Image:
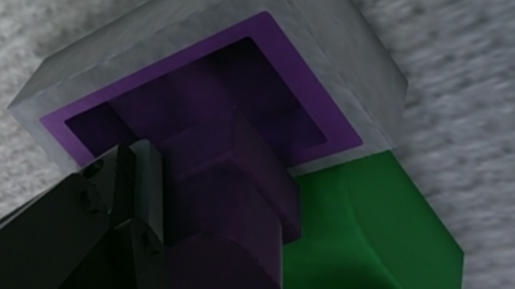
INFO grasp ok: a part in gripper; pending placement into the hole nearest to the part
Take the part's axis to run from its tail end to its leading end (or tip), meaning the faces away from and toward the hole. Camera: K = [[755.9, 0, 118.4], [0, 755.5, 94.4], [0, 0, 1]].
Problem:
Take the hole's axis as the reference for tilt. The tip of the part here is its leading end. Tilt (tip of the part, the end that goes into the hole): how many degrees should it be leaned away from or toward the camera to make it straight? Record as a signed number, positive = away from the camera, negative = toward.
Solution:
-9.8°

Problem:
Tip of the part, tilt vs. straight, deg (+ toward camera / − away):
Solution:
-9.8°

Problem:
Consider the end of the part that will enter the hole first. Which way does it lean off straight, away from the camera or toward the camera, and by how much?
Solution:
Away from the camera, 9.8°

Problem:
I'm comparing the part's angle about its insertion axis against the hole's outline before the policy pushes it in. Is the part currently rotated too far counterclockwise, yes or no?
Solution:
No.

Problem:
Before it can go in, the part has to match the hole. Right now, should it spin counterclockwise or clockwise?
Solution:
counterclockwise

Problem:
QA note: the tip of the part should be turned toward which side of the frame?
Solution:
Right

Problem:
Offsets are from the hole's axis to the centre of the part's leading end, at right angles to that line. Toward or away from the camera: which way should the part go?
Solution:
Toward the camera

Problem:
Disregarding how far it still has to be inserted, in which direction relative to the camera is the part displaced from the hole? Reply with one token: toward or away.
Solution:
away

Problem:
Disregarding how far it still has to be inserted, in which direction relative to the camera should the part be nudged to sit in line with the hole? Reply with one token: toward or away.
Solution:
toward
